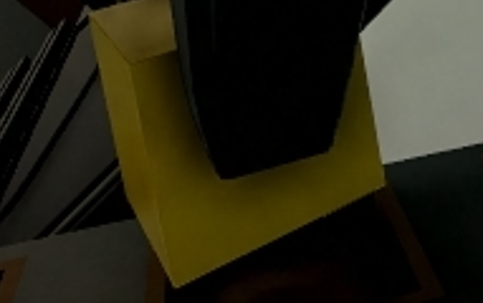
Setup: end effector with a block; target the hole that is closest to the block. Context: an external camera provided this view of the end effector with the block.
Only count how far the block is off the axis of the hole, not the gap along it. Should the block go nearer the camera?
Yes
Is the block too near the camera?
No
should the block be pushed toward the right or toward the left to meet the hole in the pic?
toward the right
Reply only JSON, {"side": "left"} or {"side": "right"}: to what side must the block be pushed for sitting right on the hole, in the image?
{"side": "right"}
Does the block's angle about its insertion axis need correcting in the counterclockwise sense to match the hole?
No.
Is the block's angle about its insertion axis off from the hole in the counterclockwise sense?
Yes.
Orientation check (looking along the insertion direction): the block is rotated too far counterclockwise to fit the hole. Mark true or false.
True
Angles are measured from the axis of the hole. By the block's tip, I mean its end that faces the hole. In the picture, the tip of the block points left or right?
right
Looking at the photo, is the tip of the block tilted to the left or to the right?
To the right.
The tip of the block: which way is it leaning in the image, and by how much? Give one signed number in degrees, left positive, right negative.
-6°
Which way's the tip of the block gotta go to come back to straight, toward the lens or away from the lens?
Toward
